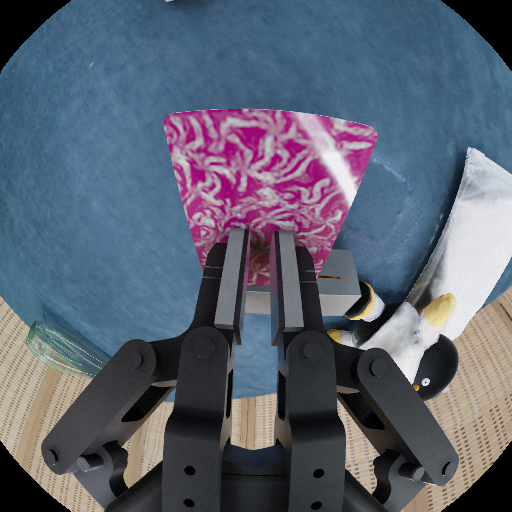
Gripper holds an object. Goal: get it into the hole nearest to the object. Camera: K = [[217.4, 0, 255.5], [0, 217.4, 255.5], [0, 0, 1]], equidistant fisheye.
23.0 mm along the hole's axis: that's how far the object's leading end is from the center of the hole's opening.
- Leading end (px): (259, 285)
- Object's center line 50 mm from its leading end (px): (265, 218)
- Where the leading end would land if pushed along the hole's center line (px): (257, 303)

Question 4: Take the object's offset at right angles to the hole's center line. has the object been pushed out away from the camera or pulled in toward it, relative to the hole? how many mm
pulled in toward the camera, 27.9 mm

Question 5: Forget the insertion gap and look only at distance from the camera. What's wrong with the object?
Too close to the camera.

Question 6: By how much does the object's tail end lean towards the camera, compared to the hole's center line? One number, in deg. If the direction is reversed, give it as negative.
0.4

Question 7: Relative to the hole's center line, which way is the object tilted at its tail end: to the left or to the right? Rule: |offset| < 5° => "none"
none
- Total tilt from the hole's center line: 0.8°
